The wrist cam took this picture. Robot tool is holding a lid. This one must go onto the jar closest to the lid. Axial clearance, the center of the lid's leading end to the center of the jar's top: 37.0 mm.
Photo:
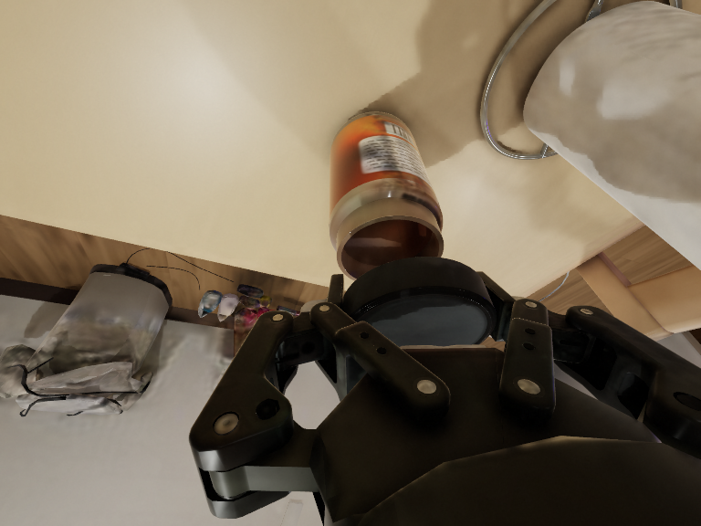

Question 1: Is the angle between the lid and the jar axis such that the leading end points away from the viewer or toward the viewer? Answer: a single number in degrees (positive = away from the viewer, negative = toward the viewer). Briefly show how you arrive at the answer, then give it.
If it were straight, the lid would be seen about 60° from end-on
It's seen about 56° from end-on
Its rear end leans 60 - 56 = 4° toward the viewer, so its leading end points away from the viewer
So: +4
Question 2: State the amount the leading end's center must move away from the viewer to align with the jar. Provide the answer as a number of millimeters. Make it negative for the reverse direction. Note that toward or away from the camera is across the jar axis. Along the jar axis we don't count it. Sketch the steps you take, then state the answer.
Leading end at (411, 305), jar at (389, 256)
Gap along the axis ≈ 37.0 mm
Pushed straight on, it lands at (400, 253)
Its miss has a component of 1.1 px toward the viewer
Scale that way ≈ 1.05 px/mm
Offset = 1.1 / 1.05 = 1.0 mm
So: +1.0
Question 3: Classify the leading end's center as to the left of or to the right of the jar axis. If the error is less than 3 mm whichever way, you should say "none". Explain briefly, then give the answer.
Leading end at (411, 305), jar at (389, 256)
Gap along the axis ≈ 37.0 mm
Pushed straight on, it lands at (400, 253)
Its miss has a component of 11.1 px to the right
Scale that way ≈ 1.64 px/mm
Offset = 11.1 / 1.64 = 6.8 mm
So: Right
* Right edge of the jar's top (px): (444, 246)
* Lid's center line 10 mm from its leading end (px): (414, 321)
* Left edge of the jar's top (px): (338, 266)
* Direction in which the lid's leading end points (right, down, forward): [-0.02, -0.72, 0.69]
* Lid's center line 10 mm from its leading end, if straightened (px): (415, 322)
